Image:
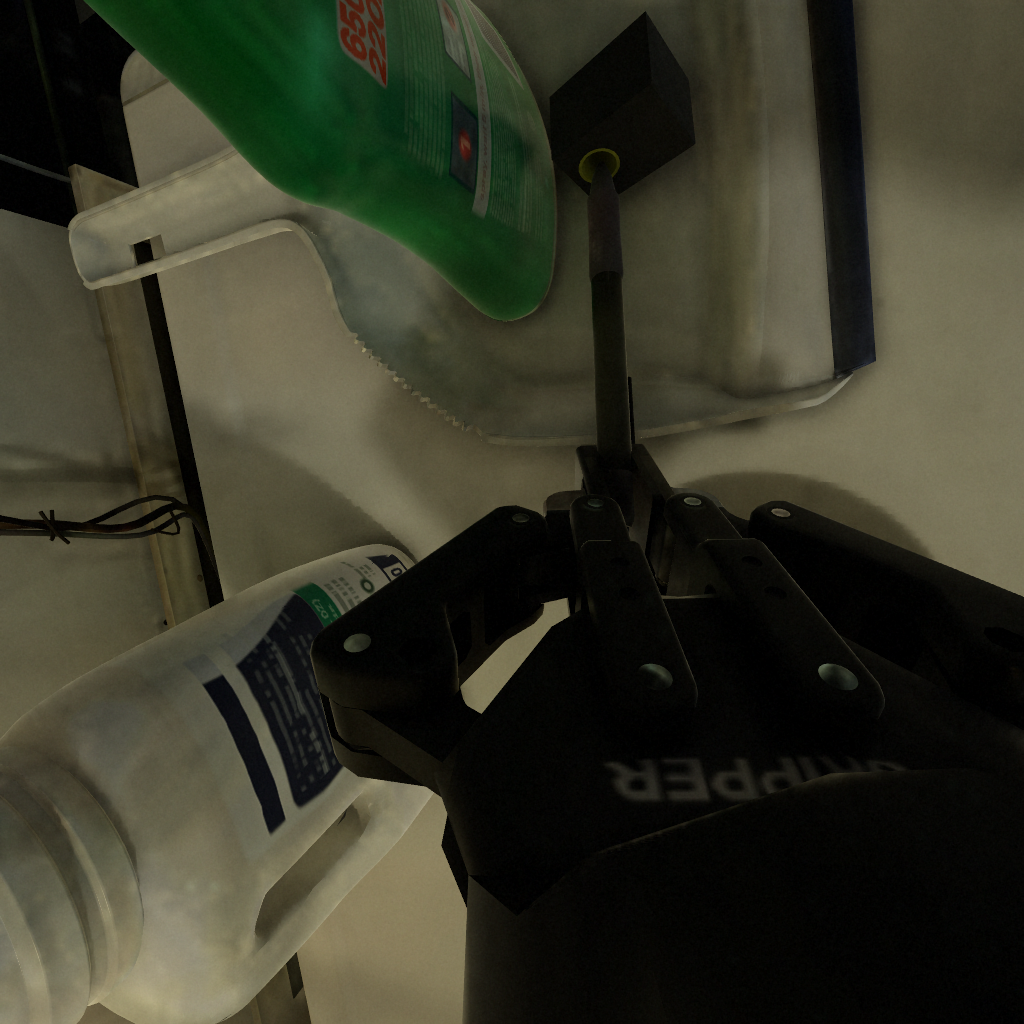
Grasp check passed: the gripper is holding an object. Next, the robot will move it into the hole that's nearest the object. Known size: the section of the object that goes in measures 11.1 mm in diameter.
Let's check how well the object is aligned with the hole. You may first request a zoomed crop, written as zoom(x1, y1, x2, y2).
zoom(540, 100, 680, 240)
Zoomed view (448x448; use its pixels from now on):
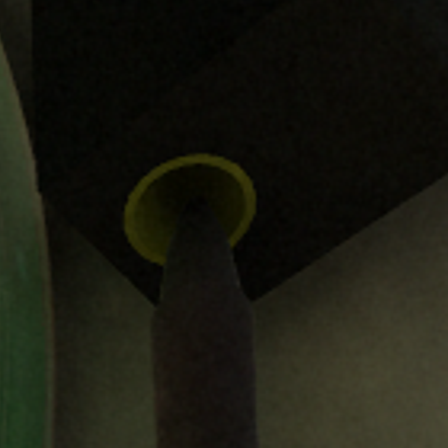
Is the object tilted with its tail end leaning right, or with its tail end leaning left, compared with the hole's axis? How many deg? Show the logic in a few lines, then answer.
Leading end at (195, 206)
20 mm back along its center line: (202, 356)
If it were straight, that would be at (205, 360)
The difference has a component of 2.0 px left
At about 9.62 px/mm, that's 2.0 / 9.62 = 0.2 mm
Its tail end leans asin(0.2 / 20) = 1° that way, so its leading end points right
Answer: Left, 1 degree
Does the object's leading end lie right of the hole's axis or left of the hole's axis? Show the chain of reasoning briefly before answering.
Leading end at (195, 206), hole at (189, 212)
Gap along the axis ≈ 1.8 mm
Pushed straight in, it lands at (195, 192)
Its miss has a component of 6.9 px right
Scale that way ≈ 9.3 px/mm
Offset = 6.9 / 9.3 = 0.7 mm
Answer: Right
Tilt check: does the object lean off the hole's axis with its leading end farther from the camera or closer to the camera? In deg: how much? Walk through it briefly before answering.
Leading end at (195, 206)
20 mm back along its center line: (202, 356)
If it were straight, that would be at (205, 360)
The difference has a component of 5.0 px closer to the camera
At about 7.1 px/mm, that's 5.0 / 7.1 = 0.7 mm
Its tail end leans asin(0.7 / 20) = 2° that way, so its leading end points farther from the camera
Answer: Farther, 2 degrees
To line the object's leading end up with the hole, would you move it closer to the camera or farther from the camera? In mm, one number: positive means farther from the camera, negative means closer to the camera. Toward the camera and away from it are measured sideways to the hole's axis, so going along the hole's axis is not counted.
2.4
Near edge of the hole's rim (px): (186, 164)
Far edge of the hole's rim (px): (192, 258)
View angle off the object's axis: 42 degrees
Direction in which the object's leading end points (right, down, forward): [0.01, -0.97, 0.26]
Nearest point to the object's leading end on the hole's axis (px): (190, 225)
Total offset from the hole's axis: 2.5 mm
